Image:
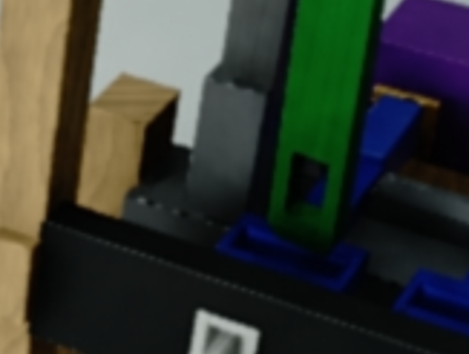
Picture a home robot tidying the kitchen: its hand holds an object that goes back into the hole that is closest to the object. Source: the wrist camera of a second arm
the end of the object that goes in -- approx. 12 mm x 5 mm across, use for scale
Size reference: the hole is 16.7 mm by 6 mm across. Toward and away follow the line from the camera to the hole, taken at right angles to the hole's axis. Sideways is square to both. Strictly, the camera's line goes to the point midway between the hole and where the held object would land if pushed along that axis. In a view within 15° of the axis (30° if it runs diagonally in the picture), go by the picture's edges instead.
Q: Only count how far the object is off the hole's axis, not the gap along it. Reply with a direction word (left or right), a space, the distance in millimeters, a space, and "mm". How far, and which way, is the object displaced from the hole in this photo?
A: right 1.9 mm
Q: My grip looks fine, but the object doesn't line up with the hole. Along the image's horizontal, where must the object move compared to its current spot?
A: To the left of it.
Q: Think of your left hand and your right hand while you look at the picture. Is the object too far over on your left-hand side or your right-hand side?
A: It's too far over on the right-hand side.
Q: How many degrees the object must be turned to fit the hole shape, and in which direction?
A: 7° counterclockwise
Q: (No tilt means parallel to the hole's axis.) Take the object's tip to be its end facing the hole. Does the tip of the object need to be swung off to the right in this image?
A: No.
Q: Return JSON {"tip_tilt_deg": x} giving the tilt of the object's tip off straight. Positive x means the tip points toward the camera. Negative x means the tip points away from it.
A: {"tip_tilt_deg": -5}
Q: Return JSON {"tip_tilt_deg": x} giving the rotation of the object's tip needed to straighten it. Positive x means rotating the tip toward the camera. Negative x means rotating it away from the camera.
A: {"tip_tilt_deg": 5}
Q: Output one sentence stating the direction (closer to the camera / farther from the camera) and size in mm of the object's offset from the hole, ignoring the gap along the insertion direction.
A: The object is 1.5 mm farther from the camera.
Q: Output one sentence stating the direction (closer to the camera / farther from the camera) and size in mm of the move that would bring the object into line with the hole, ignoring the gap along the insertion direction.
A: Move it 1.5 mm closer to the camera.
